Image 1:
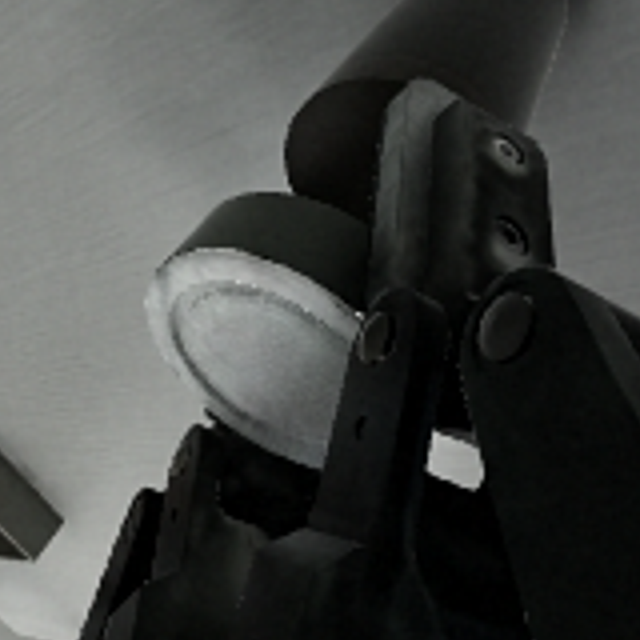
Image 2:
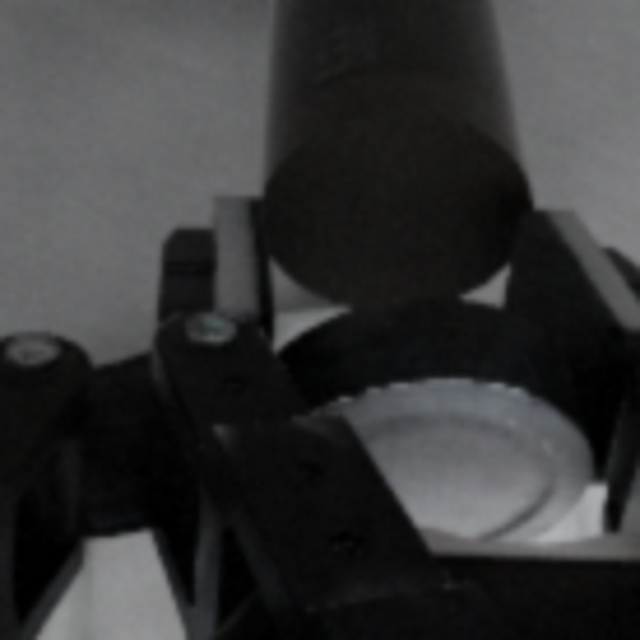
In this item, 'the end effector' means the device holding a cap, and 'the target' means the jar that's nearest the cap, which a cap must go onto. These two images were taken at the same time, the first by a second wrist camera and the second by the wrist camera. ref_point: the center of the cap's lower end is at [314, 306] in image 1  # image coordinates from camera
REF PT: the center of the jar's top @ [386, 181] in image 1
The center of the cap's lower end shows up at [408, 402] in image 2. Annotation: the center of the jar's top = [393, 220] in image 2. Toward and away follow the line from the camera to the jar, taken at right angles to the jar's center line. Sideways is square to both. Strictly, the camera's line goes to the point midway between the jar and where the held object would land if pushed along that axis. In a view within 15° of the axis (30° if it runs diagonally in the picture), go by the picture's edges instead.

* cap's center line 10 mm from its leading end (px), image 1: [281, 357]
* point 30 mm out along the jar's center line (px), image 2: [403, 382]
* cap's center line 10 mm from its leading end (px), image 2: [418, 469]
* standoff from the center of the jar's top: 33.5 mm
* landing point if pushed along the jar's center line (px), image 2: [396, 218]
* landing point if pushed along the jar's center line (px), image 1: [387, 184]
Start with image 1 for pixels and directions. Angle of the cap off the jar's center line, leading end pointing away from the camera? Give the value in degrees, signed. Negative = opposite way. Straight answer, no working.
-4
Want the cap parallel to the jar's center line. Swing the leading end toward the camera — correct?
no
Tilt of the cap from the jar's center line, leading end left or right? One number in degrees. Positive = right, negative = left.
1
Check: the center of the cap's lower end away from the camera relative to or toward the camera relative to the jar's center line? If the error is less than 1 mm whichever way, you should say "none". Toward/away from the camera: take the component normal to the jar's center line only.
none
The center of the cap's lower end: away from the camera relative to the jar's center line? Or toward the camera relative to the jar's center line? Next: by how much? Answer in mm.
away, 0.5 mm
